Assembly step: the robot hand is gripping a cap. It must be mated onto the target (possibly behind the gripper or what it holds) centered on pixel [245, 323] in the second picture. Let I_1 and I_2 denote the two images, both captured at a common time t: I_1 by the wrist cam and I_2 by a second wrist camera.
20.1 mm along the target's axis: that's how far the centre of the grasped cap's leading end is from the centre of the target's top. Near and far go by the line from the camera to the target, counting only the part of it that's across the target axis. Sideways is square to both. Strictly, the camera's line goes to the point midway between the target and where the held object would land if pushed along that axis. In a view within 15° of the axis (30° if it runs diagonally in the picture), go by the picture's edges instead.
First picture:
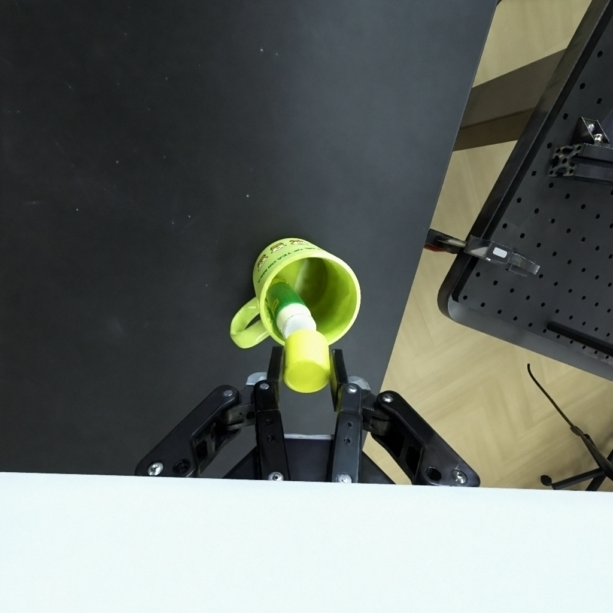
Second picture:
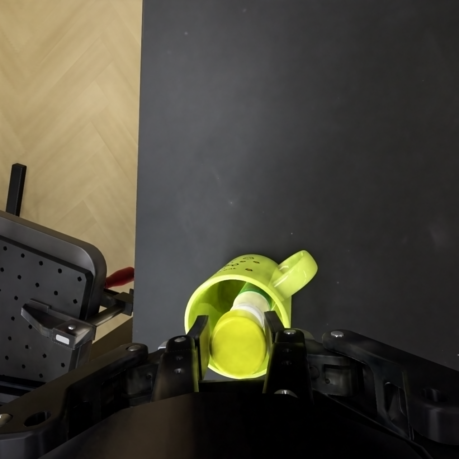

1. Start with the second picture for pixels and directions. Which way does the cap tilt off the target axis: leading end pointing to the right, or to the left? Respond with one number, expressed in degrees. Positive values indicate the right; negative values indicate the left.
-4
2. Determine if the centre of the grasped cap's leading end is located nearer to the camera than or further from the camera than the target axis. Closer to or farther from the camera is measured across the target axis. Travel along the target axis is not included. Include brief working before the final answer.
The second picture: leading end at (238, 334), target at (245, 323)
The first picture: leading end at (306, 346), target at (300, 332)
Let g be the gap along the axis, d the offset away from the second picture's camera, and s the offset to the right in the second picture
s ≈ -0.6 mm
In the second picture it looks 7.5 mm out along the axis: 0.45 g + 0.89 d = 7.5
In the first picture it looks 10.6 mm out along the axis: 0.46 g - 0.52 d - 0.72 s = 10.6
Solving: g = 20.1 mm, d = -1.7 mm
Answer: Nearer
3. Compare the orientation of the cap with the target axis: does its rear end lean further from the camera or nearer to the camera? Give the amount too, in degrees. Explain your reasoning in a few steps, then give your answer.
Leading end at (238, 334)
20 mm back along its center line: (238, 342)
If it were straight, that would be at (231, 351)
The difference has a component of 10.2 px nearer to the camera
At about 1.66 px/mm, that's 10.2 / 1.66 = 6.1 mm
Its rear end leans asin(6.1 / 20) = 18° that way, so its leading end points further from the camera
Answer: 18 degrees nearer
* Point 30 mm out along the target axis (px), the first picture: (310, 350)
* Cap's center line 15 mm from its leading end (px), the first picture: (306, 361)
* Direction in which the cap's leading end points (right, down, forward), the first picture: [-0.01, -0.55, 0.84]
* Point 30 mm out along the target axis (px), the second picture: (235, 345)
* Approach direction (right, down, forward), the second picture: [0.25, -0.10, 0.96]
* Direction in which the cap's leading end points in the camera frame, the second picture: [0.05, 0.16, 0.99]
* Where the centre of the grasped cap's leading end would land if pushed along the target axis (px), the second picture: (245, 321)
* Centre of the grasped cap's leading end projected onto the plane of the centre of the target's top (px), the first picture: (300, 334)
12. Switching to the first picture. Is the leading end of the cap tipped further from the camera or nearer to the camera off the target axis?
Nearer
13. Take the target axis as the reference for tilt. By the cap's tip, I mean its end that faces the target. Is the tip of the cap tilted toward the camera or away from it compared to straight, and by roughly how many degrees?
Toward the camera, 7°
